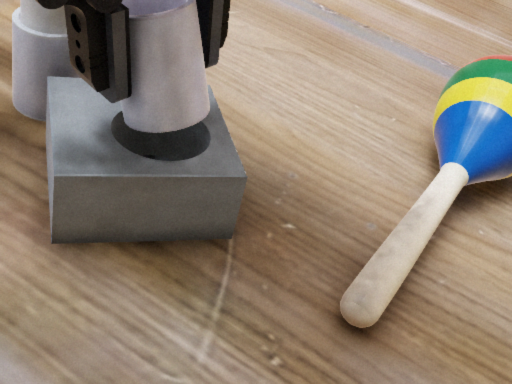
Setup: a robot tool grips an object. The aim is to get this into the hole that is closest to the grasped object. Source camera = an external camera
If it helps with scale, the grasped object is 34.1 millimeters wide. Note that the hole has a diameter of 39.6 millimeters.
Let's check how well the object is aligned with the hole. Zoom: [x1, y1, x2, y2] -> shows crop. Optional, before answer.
[50, 0, 290, 240]
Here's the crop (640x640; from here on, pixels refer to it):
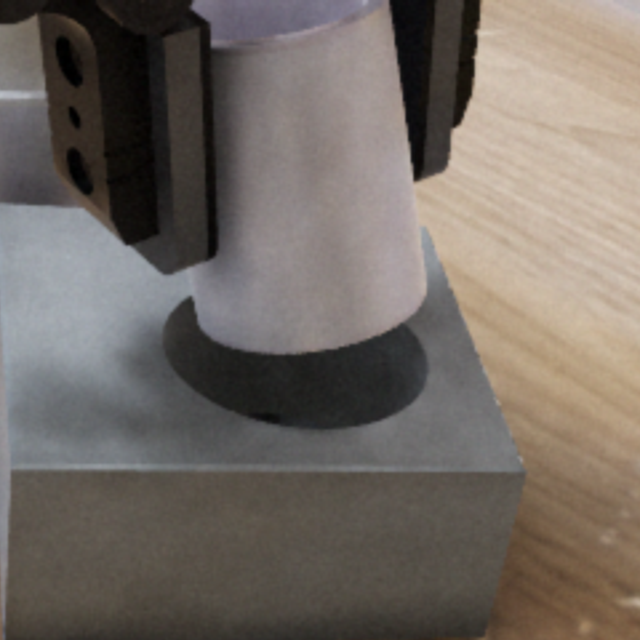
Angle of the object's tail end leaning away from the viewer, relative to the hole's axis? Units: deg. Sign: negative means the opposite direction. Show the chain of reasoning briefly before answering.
If it were straight, the object would be seen about 58° from end-on
It's seen about 66° from end-on
Its tail end leans 66 - 58 = 8° away from the viewer, so its bottom points toward the viewer
=> 8
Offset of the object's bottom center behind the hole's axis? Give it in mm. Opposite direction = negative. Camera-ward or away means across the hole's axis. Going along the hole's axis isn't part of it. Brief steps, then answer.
Bottom at (313,303), hole at (297,349)
Gap along the axis ≈ 7.2 mm
Pushed straight in, it lands at (306,344)
Its miss has a component of 6.7 px away from the viewer
Scale that way ≈ 3.67 px/mm
Offset = 6.7 / 3.67 = 1.8 mm
=> 1.8
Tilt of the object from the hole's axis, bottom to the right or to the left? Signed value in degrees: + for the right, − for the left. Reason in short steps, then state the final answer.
Bottom at (313,303)
30 mm back along its center line: (279,106)
If it were straight, that would be at (342,119)
The difference has a component of 63.7 px to the left
At about 7.33 px/mm, that's 63.7 / 7.33 = 8.7 mm
Its tail end leans asin(8.7 / 30) = 17° that way, so its bottom points to the right
=> 17
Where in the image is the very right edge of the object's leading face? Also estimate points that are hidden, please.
(427,292)
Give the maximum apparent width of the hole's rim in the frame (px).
268
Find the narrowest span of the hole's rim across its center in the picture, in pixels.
146
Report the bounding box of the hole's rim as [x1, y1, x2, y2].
[162, 278, 428, 429]
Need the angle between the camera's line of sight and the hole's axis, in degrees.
57
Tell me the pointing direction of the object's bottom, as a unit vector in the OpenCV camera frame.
[0.09, 0.85, 0.52]
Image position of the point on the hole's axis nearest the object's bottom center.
(303,308)
